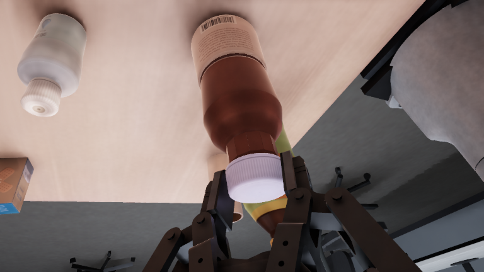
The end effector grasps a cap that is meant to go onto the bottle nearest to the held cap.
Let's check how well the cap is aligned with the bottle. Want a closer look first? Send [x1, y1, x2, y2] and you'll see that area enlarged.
[210, 110, 310, 210]
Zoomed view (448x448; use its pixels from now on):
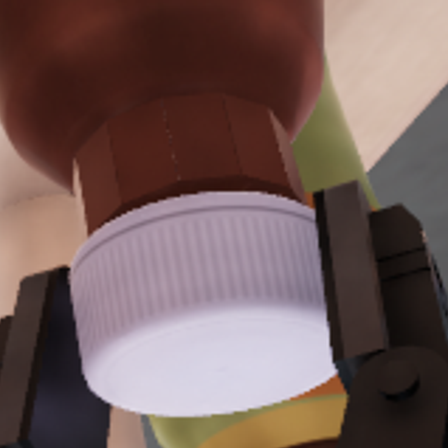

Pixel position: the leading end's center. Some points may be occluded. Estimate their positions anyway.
(202, 255)

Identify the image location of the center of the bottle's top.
(197, 241)

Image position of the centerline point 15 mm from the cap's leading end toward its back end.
(215, 345)

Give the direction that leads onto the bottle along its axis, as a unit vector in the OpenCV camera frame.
[-0.16, -0.79, 0.59]

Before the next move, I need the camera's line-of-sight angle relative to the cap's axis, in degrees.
63°

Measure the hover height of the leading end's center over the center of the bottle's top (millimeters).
2.5 mm

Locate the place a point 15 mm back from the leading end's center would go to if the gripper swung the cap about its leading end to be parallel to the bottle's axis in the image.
(221, 342)

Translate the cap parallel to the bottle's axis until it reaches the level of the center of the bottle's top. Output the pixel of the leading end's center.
(199, 241)

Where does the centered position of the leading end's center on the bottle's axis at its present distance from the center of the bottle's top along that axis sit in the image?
(200, 255)

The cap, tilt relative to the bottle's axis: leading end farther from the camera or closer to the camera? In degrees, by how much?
closer, 3°

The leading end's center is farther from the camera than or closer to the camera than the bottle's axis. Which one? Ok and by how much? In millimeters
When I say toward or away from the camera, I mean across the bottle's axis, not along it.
farther, 0.2 mm

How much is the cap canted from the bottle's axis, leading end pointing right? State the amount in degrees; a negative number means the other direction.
4

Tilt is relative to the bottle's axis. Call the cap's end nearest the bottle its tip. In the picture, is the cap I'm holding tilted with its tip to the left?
No

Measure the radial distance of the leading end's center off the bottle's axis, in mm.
0.3 mm
